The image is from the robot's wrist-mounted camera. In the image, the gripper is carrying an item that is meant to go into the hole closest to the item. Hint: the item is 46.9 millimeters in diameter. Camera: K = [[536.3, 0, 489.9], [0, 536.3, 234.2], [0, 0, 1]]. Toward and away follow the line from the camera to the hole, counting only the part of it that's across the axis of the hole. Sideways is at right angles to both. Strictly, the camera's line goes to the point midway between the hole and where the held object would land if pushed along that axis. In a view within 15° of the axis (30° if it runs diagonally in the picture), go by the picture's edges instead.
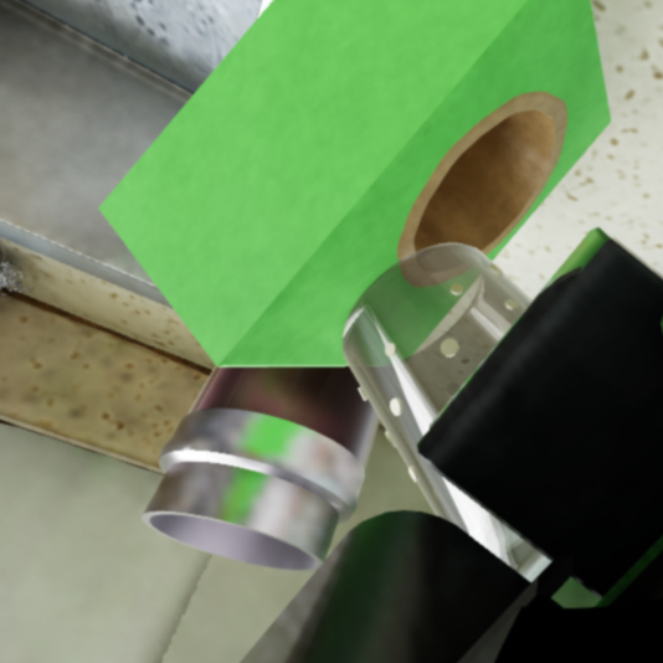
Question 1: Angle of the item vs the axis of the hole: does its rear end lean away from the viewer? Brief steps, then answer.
If it were straight, the item would be seen about 68° from end-on
It's seen about 58° from end-on
Its rear end leans 68 - 58 = 10° toward the viewer, so its leading end points away from the viewer
Answer: no
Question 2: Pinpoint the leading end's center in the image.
(417, 307)
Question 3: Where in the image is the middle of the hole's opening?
(489, 196)
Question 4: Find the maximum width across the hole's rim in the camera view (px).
198 px
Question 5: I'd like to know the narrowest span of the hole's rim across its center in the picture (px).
82 px
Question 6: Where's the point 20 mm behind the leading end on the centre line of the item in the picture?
(462, 363)
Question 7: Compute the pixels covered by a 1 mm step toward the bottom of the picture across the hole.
3.9
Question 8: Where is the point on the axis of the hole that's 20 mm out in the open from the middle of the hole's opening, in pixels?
(547, 244)
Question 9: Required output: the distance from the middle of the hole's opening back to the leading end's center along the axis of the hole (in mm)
4.3 mm
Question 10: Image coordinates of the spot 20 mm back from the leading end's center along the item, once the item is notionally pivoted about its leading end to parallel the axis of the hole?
(472, 361)
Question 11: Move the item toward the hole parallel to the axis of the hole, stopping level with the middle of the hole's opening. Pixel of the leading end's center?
(406, 296)
